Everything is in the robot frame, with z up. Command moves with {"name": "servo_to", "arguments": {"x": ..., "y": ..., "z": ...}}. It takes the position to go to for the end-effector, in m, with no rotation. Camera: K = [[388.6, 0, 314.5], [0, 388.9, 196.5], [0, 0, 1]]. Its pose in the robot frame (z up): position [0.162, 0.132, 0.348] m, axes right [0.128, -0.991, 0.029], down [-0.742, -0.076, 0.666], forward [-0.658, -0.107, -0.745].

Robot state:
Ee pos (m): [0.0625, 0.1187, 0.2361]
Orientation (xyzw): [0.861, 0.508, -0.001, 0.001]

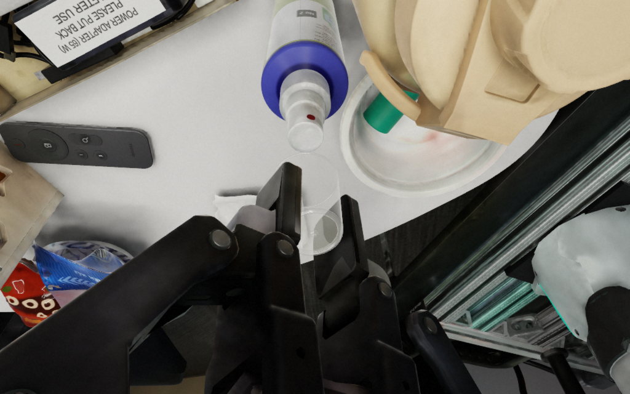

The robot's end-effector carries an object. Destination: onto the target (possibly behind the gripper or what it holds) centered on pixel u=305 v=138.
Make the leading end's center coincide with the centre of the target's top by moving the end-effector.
{"name": "servo_to", "arguments": {"x": 0.0606, "y": 0.1180, "z": 0.2012}}
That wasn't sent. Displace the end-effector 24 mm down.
{"name": "servo_to", "arguments": {"x": 0.0625, "y": 0.1187, "z": 0.2121}}
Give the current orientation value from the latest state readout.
[0.861, 0.508, -0.001, 0.001]
